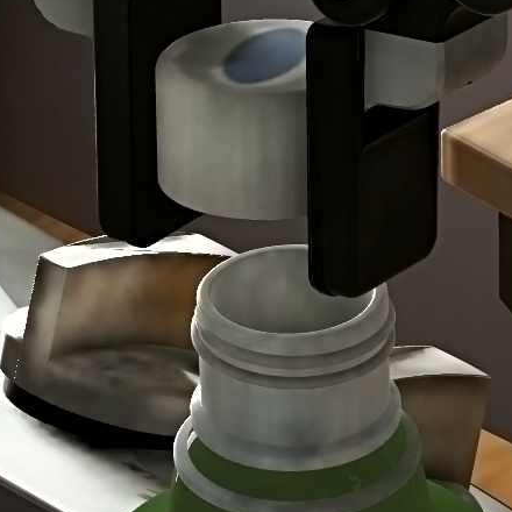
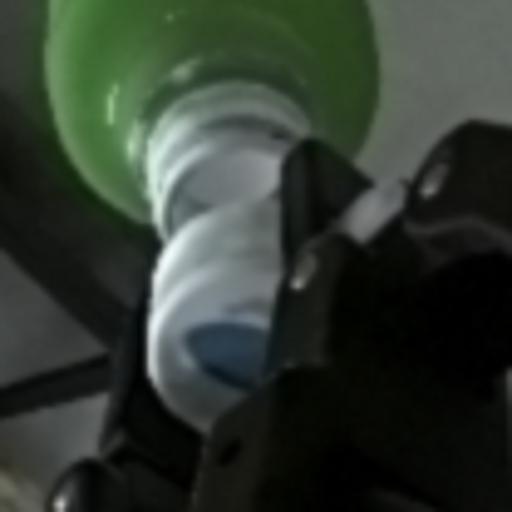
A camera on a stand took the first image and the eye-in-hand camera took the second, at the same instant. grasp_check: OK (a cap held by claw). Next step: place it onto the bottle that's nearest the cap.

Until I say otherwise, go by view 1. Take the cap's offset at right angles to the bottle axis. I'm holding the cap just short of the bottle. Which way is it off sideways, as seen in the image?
Left.
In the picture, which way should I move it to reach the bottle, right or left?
right
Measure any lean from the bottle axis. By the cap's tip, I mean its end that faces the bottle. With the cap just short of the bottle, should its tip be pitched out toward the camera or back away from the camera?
Back away from the camera
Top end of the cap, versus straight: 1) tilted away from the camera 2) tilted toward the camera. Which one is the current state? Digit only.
1
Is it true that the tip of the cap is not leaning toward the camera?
No
